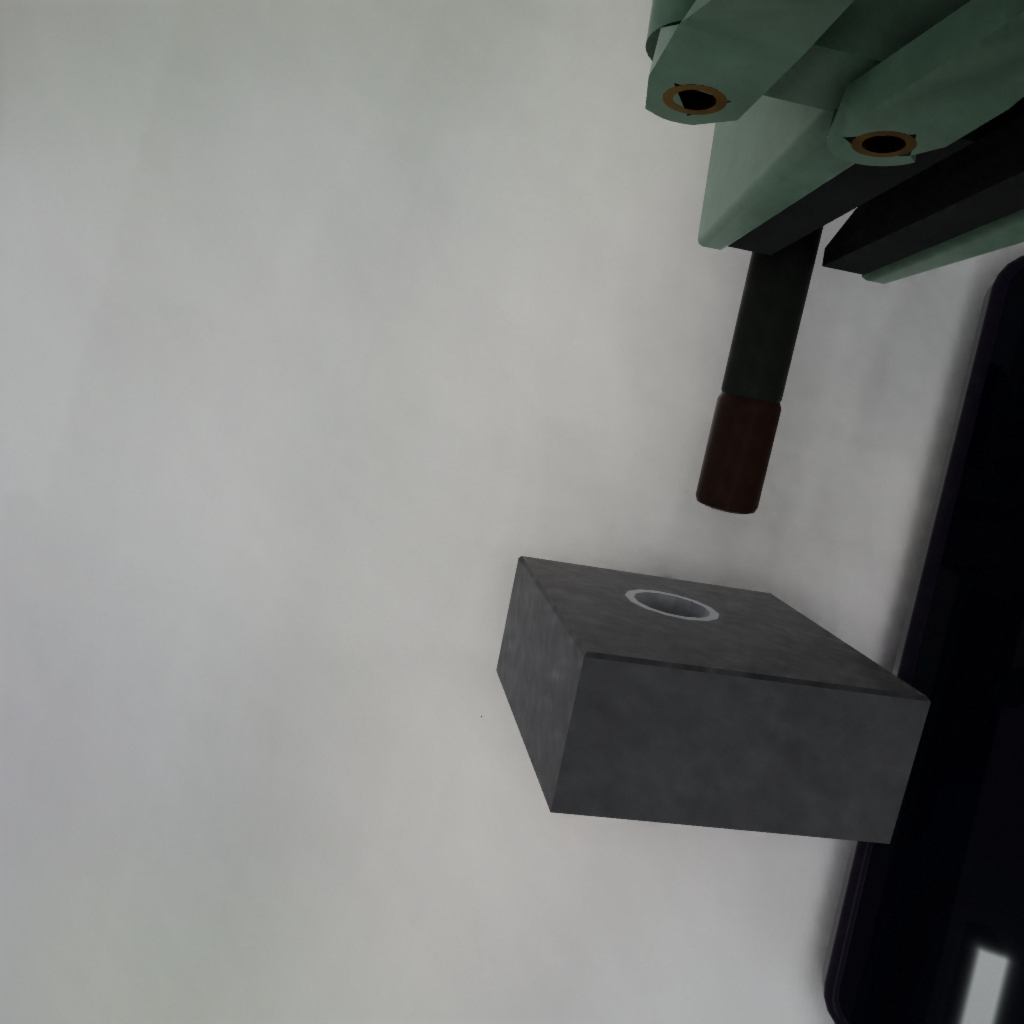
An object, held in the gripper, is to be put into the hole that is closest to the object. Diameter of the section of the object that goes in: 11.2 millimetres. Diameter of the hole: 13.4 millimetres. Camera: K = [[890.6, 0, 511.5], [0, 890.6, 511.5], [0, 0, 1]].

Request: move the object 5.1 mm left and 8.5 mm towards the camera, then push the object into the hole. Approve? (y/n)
Yes. It's already straight, so go ahead.

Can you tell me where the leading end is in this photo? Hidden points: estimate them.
(724, 508)

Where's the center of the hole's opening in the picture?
(671, 604)

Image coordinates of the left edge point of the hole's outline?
(633, 595)

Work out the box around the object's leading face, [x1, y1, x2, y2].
[693, 500, 756, 516]

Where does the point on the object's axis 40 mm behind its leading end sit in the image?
(777, 280)

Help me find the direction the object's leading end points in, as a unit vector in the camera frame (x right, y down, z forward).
[-0.18, 0.96, 0.19]

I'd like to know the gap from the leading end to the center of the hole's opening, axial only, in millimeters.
17.3 mm

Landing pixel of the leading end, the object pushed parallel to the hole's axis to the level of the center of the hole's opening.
(702, 600)
